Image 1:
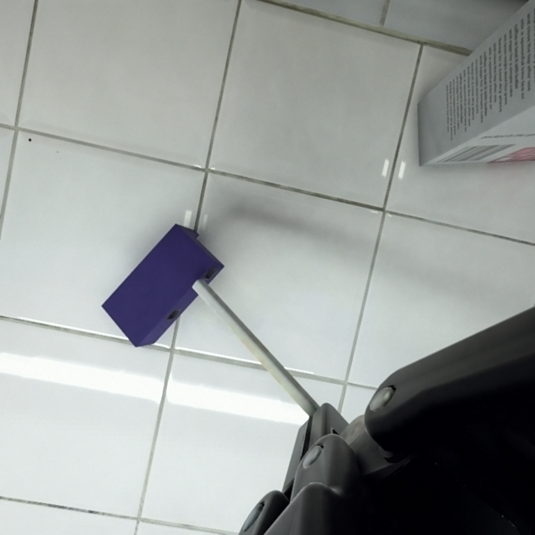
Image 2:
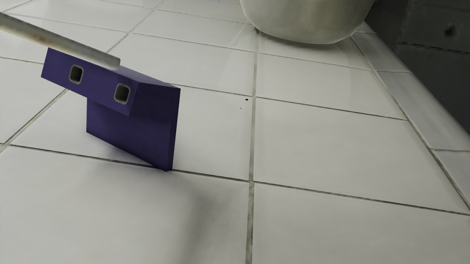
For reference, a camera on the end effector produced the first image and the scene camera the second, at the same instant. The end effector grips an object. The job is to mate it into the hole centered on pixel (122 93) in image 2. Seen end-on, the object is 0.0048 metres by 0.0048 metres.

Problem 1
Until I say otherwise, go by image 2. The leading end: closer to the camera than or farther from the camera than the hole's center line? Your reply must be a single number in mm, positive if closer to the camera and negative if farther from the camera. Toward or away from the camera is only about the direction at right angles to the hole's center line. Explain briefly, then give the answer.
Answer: Image 2: leading end at [114, 63], hole at [122, 93]
Image 1: leading end at [198, 283], hole at [210, 273]
Let g be the gap along the axis, d the offset away from image 2's camera, and s the offset downward in image 2
s ≈ -10.7 mm
In image 2 it looks 3.7 mm out along the axis: 0.67 g + 0.75 d + 0.03 s = 3.7
In image 1 it looks 6.6 mm across the axis (down is positive): 0.94 d - 0.35 s = 6.6
Solving: g = 2.6 mm, d = 3.0 mm
Answer: -3.0
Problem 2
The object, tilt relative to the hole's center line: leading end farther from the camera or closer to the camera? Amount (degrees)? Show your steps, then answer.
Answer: If it were straight, the object would be seen about 43° from end-on
It's seen about 42° from end-on
Its tail end leans 43 - 42 = 1° closer to the camera, so its leading end points farther from the camera
Answer: Farther, 1°
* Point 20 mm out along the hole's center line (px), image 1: [240, 303]
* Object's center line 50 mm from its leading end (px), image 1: [280, 374]
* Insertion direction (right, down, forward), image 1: [-0.71, -0.66, 0.24]
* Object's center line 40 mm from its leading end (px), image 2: [28, 31]
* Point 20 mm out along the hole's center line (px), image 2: [82, 89]
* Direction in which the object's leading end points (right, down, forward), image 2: [0.44, 0.12, 0.89]
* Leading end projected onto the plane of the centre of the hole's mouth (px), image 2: [119, 64]
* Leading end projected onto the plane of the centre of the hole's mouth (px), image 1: [194, 279]
